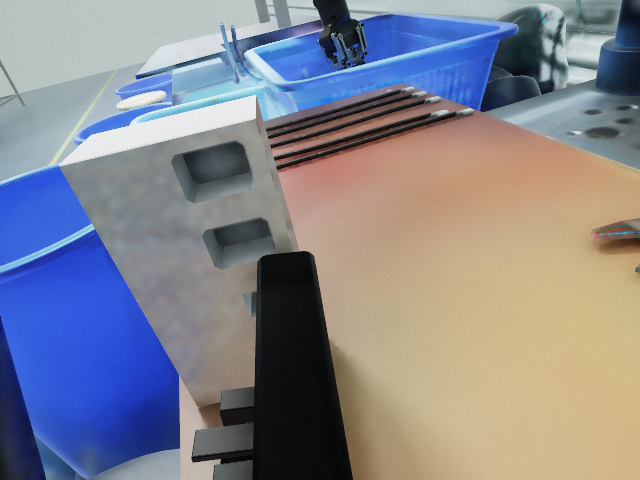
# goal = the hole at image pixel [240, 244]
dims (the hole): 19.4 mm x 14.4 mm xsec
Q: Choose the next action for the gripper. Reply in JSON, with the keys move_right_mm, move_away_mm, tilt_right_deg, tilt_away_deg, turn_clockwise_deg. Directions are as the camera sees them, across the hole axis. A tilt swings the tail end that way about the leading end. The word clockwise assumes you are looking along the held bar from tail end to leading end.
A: {"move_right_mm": -13.4, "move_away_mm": -3.6, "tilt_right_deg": 1, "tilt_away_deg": -1, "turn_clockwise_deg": -9}

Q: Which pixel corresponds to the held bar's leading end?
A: [286, 265]

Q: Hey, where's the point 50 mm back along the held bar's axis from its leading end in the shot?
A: [298, 419]

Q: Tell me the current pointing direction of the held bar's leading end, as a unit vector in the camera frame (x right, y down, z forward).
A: [-0.11, -0.54, 0.84]

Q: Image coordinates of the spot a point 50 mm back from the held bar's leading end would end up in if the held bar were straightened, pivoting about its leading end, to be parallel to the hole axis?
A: [301, 415]

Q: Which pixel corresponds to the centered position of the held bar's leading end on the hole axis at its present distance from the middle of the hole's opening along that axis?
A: [239, 256]

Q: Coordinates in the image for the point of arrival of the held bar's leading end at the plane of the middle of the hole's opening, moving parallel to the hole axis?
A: [285, 253]
